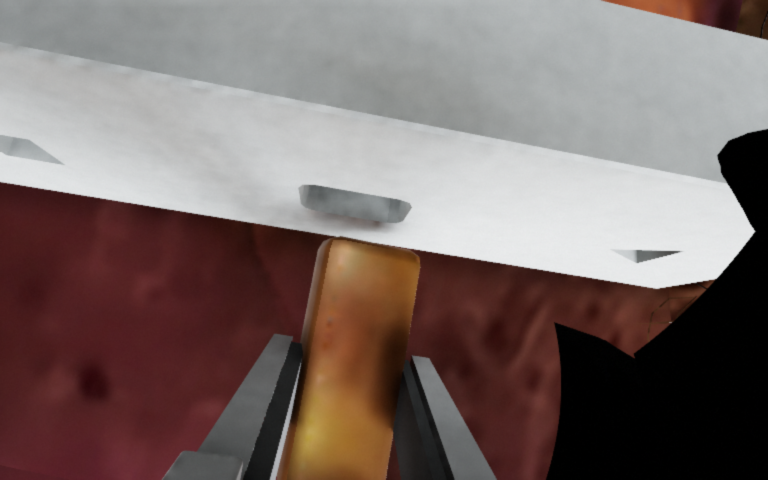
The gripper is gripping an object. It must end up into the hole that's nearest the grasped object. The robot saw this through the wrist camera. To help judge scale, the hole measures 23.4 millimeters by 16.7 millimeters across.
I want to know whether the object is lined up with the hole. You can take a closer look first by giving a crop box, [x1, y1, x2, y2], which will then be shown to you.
[210, 60, 630, 480]
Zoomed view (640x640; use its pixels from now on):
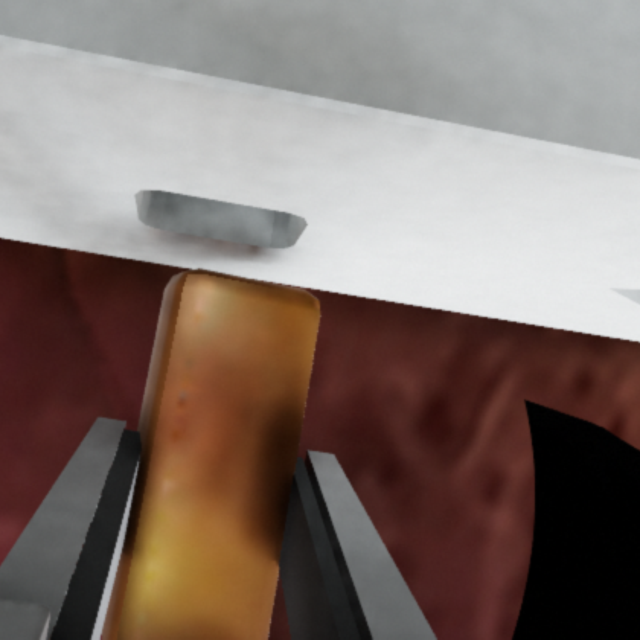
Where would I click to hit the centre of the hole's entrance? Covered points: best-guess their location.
(219, 221)
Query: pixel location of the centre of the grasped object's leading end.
(245, 281)
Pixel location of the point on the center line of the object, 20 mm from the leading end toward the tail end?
(221, 417)
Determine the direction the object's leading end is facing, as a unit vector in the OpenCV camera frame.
[0.17, -0.98, 0.12]
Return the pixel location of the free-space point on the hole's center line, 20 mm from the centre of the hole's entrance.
(197, 362)
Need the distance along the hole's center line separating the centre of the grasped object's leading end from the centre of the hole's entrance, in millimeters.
6.5
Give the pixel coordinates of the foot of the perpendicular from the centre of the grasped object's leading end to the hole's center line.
(212, 265)
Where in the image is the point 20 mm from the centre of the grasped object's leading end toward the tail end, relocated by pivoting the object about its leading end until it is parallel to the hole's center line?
(225, 418)
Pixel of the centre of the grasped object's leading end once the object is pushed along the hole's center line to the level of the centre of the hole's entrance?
(250, 239)
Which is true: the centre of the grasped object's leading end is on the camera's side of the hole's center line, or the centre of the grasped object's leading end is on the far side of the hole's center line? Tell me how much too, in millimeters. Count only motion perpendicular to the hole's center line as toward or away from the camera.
6.0 mm to the far side
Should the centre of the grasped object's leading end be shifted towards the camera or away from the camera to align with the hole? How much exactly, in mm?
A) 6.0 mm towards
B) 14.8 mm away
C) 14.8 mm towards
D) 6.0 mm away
A
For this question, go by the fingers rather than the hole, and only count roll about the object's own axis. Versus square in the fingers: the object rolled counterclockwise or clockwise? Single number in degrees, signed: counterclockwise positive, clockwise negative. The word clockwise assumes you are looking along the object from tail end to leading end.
-10
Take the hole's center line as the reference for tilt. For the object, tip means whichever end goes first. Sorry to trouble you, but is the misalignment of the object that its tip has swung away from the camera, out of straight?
No
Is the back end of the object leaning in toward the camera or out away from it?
away
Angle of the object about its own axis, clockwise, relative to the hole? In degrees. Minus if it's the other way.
11
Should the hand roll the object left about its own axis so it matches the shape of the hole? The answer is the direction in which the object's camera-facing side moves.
yes
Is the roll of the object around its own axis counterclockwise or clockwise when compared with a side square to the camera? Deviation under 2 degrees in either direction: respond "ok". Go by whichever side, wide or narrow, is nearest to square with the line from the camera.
clockwise
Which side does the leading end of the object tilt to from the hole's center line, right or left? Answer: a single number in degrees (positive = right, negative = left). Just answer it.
2
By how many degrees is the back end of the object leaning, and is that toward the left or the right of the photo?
2°, toward the left.
